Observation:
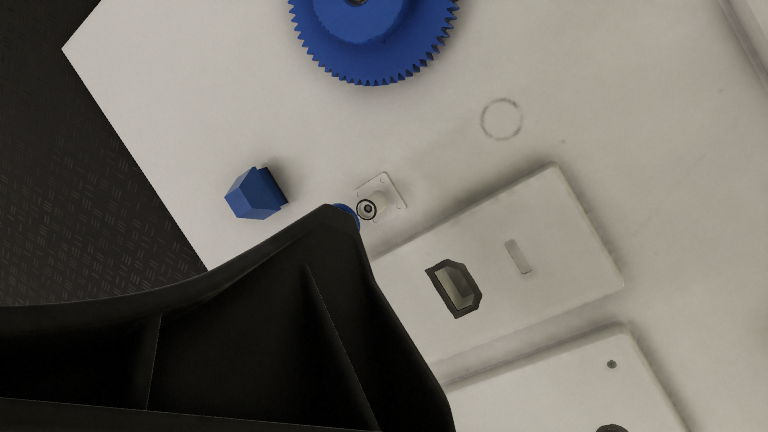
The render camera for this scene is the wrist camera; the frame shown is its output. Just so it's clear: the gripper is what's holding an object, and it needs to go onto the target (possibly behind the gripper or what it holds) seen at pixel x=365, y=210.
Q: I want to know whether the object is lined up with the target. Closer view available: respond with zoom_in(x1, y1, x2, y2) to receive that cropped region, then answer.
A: zoom_in(300, 160, 400, 260)
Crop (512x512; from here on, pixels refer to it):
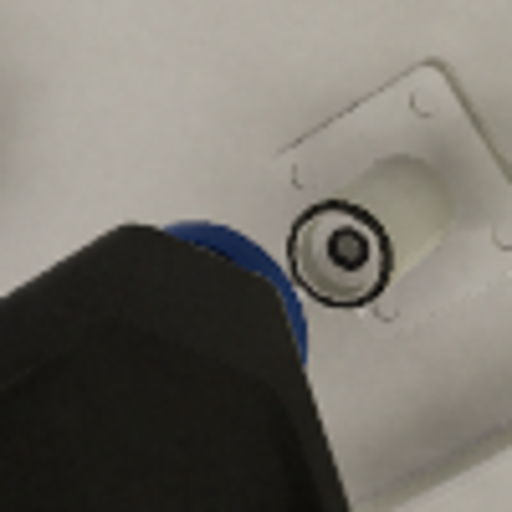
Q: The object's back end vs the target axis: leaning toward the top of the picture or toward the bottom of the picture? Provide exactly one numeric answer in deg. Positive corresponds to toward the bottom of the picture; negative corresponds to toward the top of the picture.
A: 2
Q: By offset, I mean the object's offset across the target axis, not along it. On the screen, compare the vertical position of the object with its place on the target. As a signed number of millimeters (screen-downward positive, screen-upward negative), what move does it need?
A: +1.2 mm
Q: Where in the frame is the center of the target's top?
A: [337, 256]
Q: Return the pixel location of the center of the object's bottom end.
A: [213, 322]
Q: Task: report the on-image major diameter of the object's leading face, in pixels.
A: 219 px
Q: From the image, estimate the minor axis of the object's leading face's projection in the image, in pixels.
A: 179 px
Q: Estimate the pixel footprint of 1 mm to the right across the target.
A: 12.6
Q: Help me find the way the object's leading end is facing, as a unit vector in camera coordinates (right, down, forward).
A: [0.40, -0.31, 0.86]
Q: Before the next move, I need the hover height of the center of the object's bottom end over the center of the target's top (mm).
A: 20.8 mm
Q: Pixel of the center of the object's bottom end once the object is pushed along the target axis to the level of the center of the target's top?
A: [326, 239]
